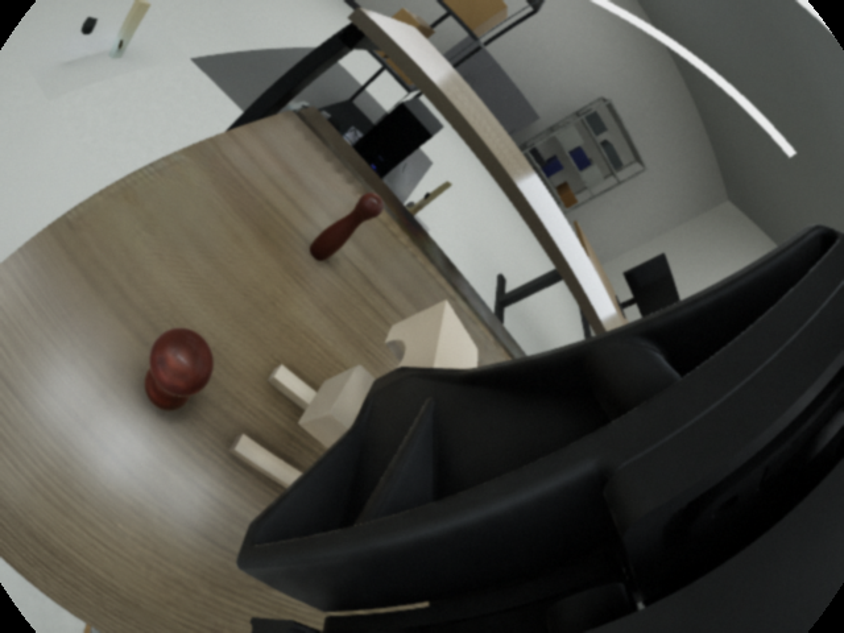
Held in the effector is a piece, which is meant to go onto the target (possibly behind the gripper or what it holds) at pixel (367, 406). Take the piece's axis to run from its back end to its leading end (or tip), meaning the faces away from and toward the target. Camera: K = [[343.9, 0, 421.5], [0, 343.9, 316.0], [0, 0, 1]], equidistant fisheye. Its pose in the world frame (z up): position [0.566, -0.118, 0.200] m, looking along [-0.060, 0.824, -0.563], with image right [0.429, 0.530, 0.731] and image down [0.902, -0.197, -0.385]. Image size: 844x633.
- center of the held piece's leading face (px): [395, 393]
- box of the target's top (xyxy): [329, 362, 399, 452]
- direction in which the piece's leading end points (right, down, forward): [-0.84, 0.40, 0.37]
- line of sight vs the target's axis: 41 degrees
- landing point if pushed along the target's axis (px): [362, 404]
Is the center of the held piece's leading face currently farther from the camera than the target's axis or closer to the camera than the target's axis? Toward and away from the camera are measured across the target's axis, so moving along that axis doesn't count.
closer
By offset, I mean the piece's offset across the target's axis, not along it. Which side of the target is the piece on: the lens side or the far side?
the lens side
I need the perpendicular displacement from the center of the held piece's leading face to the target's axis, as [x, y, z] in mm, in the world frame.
[1.8, 2.0, 0.0]
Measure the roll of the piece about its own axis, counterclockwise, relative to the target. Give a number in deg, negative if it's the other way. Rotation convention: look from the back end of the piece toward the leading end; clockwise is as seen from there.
-1
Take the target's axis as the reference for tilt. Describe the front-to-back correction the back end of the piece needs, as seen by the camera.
Leaning toward the camera
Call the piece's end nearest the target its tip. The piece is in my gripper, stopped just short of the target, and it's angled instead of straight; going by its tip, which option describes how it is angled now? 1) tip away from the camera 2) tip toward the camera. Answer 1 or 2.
2
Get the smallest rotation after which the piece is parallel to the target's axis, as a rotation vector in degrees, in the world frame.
[12, -1, 0]
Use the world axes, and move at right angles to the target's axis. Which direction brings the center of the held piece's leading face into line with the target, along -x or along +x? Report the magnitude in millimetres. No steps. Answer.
2 mm +x
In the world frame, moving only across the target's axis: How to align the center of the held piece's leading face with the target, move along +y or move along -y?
+y
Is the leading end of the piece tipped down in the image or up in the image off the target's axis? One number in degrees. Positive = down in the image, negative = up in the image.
+1
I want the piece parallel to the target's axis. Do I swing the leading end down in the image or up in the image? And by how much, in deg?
1 degree up
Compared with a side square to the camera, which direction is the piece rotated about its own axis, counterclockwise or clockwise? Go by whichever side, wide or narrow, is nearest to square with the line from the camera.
counterclockwise
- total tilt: 12 degrees
